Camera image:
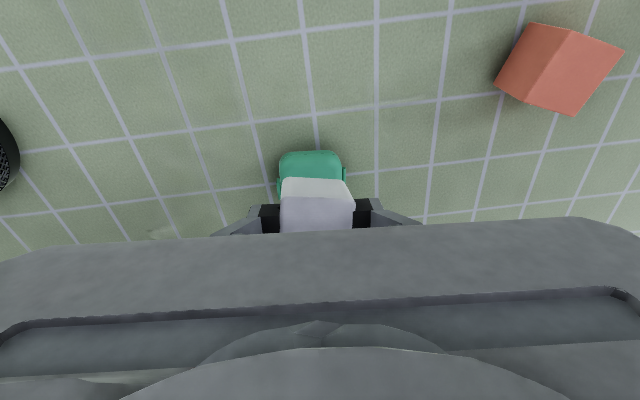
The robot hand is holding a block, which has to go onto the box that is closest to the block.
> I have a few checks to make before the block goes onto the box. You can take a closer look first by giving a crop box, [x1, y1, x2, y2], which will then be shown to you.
[170, 70, 410, 310]
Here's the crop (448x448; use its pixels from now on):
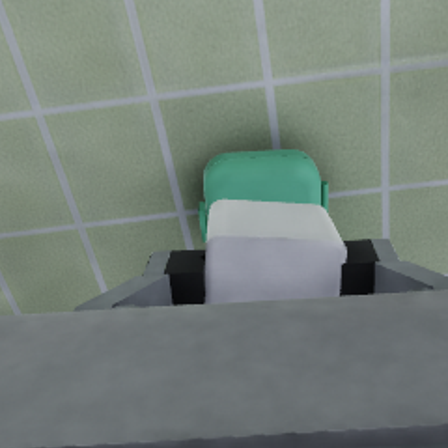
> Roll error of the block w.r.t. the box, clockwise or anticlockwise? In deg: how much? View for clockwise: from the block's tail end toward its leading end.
7.4° clockwise
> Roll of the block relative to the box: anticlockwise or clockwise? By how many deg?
7.4° clockwise
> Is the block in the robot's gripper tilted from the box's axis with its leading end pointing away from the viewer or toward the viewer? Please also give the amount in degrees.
11.3° away
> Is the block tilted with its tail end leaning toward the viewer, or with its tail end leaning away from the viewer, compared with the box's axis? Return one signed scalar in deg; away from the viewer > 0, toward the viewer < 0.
-11.3
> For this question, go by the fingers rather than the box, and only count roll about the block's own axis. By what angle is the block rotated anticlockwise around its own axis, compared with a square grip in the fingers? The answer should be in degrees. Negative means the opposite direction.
-7.3
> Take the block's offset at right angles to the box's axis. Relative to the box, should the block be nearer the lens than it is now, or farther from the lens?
Farther
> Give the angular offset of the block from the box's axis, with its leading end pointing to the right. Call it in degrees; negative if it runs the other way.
1.5
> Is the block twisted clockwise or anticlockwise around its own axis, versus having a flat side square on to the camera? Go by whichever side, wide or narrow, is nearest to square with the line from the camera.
clockwise
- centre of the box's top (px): (266, 232)
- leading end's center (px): (265, 251)
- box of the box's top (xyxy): [208, 171, 316, 285]
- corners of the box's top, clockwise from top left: (208, 178), (316, 171), (316, 278), (222, 285)
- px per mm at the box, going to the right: 2.8
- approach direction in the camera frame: [-0.06, -0.59, 0.80]
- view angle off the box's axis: 35.6°
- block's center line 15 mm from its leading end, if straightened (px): (268, 285)
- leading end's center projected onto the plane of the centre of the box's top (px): (261, 193)
